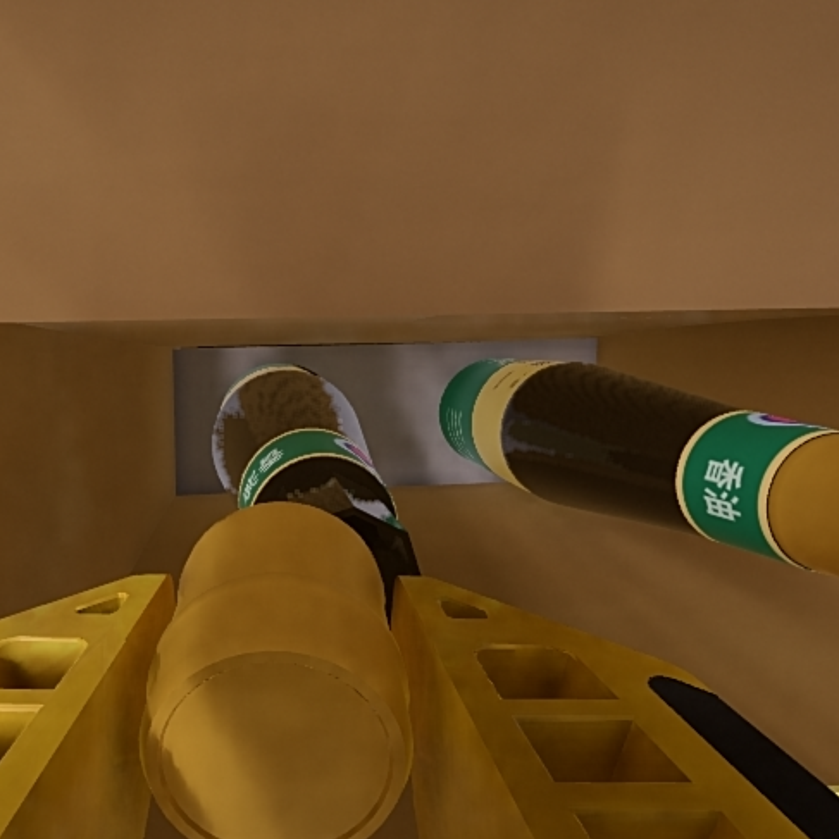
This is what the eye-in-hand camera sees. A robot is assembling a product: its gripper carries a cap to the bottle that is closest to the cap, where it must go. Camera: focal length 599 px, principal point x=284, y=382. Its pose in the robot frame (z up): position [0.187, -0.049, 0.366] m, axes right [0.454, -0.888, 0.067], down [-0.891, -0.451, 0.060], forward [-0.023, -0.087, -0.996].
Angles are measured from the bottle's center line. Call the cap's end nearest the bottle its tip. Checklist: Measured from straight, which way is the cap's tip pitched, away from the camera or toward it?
The tip is pitched 8° toward the camera.
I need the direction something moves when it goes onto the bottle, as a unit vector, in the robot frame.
[0.00, 0.00, -1.00]
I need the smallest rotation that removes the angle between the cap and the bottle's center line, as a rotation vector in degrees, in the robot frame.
[0, 11, 0]
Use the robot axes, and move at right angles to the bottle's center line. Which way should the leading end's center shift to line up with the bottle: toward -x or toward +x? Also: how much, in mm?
+x, 5 mm
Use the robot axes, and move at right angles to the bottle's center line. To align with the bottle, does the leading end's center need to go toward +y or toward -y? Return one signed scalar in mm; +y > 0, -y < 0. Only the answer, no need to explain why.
-11
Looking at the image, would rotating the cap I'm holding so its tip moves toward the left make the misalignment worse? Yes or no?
No
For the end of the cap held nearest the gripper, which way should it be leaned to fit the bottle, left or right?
right
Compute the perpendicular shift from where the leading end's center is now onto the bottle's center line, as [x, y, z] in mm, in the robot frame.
[4.8, -10.7, 0.0]
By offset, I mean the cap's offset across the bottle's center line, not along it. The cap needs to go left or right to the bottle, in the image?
Right
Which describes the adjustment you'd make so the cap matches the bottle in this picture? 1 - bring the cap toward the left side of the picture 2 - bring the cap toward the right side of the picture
2
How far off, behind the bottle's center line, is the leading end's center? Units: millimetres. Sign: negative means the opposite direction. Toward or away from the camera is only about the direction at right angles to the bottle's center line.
-4
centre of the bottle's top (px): x=346, y=586
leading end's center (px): x=281, y=594
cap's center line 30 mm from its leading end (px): x=276, y=737
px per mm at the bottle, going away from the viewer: 5.5
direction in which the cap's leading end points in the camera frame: [0.02, -0.23, 0.97]
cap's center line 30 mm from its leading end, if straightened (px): x=297, y=698
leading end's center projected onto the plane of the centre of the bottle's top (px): x=280, y=584
